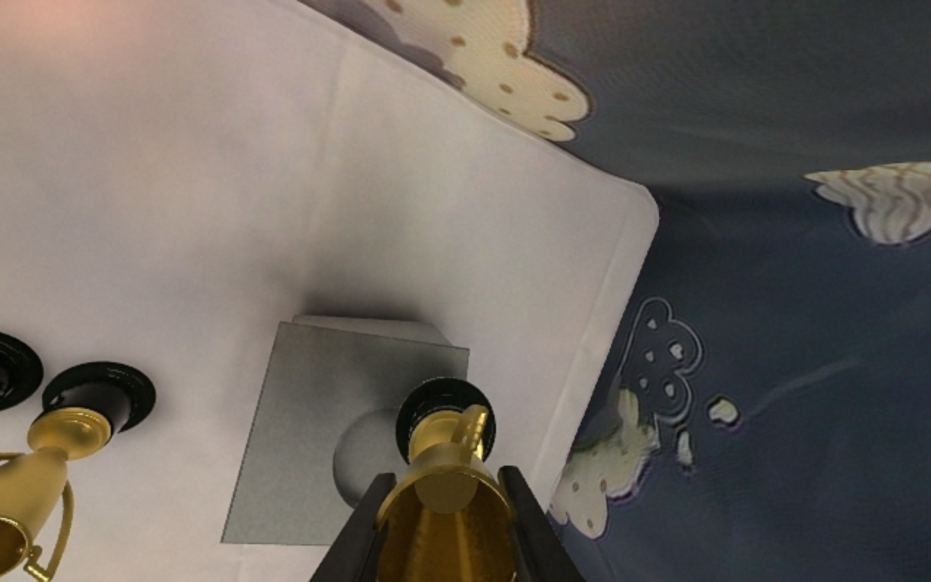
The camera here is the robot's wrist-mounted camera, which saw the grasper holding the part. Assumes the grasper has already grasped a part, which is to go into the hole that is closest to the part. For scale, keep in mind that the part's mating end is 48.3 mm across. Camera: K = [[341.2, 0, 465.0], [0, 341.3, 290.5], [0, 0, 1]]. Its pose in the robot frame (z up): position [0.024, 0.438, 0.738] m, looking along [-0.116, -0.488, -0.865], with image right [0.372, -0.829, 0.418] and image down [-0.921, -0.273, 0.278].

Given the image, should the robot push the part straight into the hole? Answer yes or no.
No. Tilt the part's rear end 10.0 degrees to the right and 6.2 degrees toward the top of the picture, pivoting on its leading end. Shift the part 0.027 m to the left and 0.017 m toward the bottom of the picture. Then push it straight in.
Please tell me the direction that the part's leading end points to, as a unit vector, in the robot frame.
[-0.27, -0.47, -0.84]
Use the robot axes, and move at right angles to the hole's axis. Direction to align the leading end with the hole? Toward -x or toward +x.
-x
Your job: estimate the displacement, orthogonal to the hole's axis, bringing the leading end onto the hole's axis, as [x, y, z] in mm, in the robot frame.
[-22.3, 22.4, 2.1]
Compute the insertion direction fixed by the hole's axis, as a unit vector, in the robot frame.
[-0.42, -0.33, -0.85]
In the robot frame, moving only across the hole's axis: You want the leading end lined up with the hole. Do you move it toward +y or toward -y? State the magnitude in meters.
0.022 m +y
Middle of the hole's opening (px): (386, 459)
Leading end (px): (446, 428)
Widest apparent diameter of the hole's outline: 114 px
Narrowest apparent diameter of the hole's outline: 101 px
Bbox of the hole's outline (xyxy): [332, 405, 436, 516]
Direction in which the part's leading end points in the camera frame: [-0.06, 0.14, 0.99]
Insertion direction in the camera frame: [-0.23, 0.24, 0.94]
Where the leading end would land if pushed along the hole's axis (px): (438, 422)
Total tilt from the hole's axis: 11.8 degrees
